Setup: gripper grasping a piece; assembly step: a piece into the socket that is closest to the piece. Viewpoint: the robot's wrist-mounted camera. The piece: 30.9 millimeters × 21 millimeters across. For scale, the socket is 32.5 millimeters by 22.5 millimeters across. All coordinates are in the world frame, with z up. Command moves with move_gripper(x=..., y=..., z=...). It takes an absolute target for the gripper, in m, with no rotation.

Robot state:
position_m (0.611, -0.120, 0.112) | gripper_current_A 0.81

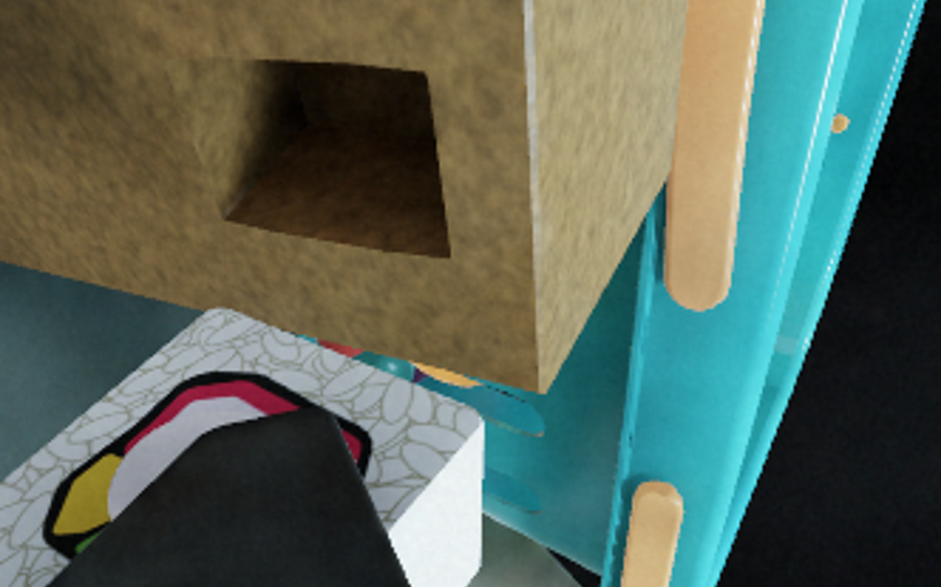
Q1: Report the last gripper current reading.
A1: 0.81 A
